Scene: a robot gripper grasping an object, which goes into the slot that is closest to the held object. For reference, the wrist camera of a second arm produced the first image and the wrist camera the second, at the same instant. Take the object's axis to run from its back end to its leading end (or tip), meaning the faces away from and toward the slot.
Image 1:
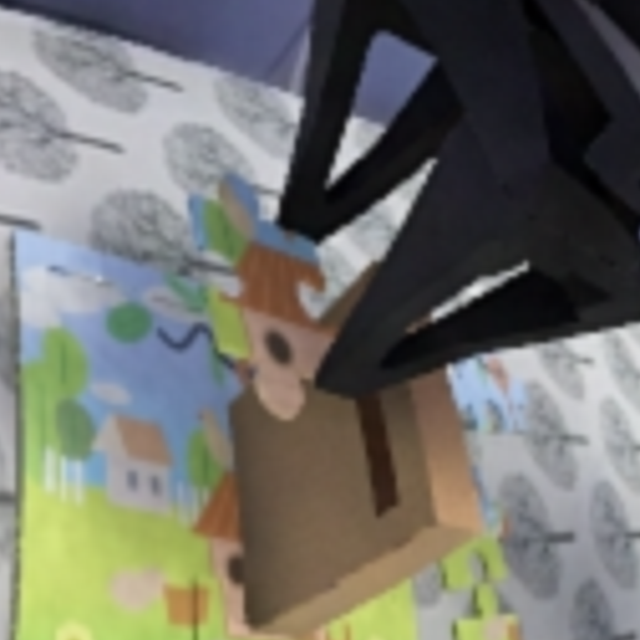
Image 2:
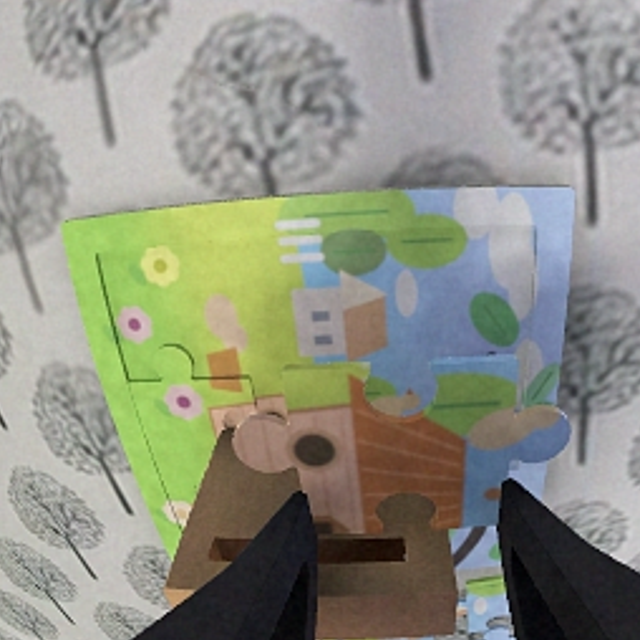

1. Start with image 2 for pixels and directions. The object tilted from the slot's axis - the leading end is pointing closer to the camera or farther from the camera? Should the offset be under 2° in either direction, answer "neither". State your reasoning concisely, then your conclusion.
Leading end at [406, 529]
30 mm back along its center line: [404, 419]
If it were straight, that would be at [403, 418]
The difference has a component of 1.2 px closer to the camera
At about 3.17 px/mm, that's 1.2 / 3.17 = 0.4 mm
Its back end leans asin(0.4 / 30) = 1° that way, so its leading end points farther from the camera
Answer: neither
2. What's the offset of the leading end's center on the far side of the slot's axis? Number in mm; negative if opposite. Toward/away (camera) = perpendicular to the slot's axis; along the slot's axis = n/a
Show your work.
Image 2: leading end at [406, 529], slot at [305, 551]
Image 1: leading end at [330, 310], slot at [370, 415]
Let g be the gap along the axis, d the offset away from image 2's camera, and s the offset to the right in image 2
s ≈ 23.5 mm
In image 2 it looks 0.3 mm out along the axis: 0.66 g + 0.74 d - 0.1 s = 0.3
In image 1 it looks -20.2 mm across the axis (down is positive): 0.73 d - 0.68 s = -20.2
Solving: g = 10.5 mm, d = -5.8 mm
Answer: -5.8
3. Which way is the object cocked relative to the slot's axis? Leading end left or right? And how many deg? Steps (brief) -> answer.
Leading end at [406, 529]
30 mm back along its center line: [404, 419]
If it were straight, that would be at [403, 418]
The difference has a component of 0.2 px right
At about 5.36 px/mm, that's 0.2 / 5.36 = 0.0 mm
Its back end leans asin(0.0 / 30) = 0° that way
Answer: 0°
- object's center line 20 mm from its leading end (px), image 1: [274, 289]
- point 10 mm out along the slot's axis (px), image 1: [344, 407]
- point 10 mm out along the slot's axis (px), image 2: [299, 523]
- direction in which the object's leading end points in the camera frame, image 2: [0.01, 0.91, 0.41]
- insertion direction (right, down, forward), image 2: [0.01, 0.92, 0.40]
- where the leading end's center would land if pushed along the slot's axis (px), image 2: [407, 558]
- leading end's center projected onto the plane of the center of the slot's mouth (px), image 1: [357, 320]
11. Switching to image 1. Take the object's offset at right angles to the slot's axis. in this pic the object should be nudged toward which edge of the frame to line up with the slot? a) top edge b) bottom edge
b
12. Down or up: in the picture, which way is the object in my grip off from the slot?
up
